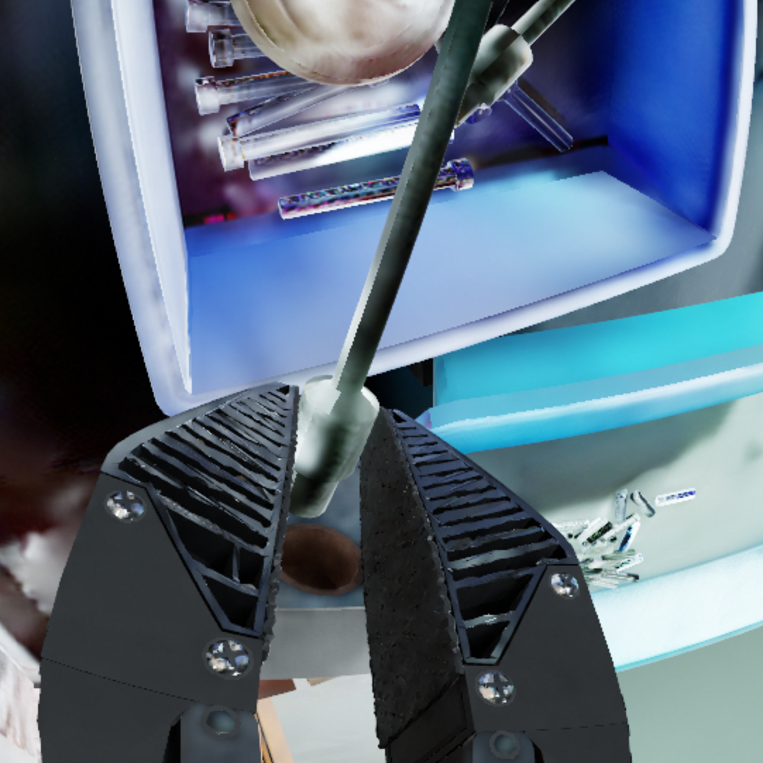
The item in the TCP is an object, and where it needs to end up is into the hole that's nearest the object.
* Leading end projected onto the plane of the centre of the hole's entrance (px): (293, 524)
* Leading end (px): (302, 500)
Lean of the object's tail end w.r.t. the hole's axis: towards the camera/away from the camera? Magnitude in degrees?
2 degrees towards
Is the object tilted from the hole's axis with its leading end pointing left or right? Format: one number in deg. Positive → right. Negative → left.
-1
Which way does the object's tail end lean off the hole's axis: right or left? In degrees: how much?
1 degree right
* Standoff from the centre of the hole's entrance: 8.0 mm
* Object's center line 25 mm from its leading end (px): (334, 416)
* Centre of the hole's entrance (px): (317, 557)
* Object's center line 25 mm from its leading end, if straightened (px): (333, 414)
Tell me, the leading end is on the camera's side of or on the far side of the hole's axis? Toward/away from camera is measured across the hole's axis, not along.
Far side
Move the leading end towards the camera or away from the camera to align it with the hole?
Towards
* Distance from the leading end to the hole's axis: 11.0 mm
